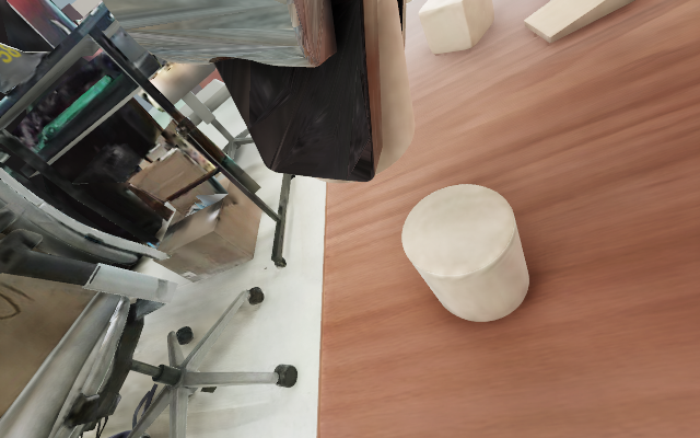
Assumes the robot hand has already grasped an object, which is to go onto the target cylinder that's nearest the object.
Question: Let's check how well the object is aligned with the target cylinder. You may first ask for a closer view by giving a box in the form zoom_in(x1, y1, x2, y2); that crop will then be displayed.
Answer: zoom_in(240, 10, 610, 380)
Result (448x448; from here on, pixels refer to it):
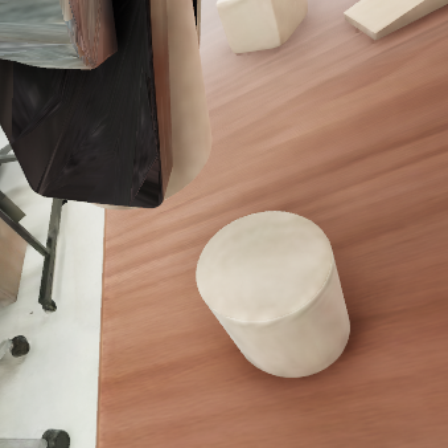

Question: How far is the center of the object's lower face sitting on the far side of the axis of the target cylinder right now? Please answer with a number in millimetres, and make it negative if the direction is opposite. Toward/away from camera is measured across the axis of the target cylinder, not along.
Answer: 14.0

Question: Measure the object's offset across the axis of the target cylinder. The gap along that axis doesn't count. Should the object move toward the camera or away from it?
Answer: toward

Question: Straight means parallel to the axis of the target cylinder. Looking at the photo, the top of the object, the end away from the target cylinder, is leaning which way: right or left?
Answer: right

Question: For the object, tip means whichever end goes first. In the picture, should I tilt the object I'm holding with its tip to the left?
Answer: No

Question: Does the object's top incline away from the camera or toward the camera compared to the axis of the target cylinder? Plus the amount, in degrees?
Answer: toward, 10°

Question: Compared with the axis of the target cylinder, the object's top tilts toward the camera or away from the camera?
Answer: toward

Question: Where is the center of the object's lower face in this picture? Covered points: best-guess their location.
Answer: [138, 153]

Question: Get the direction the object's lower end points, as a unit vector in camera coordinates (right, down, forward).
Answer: [0.28, 0.54, 0.79]

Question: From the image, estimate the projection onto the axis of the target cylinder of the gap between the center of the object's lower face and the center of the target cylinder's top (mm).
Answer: 29.3 mm

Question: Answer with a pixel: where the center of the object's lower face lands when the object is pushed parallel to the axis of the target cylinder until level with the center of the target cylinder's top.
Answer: [194, 242]
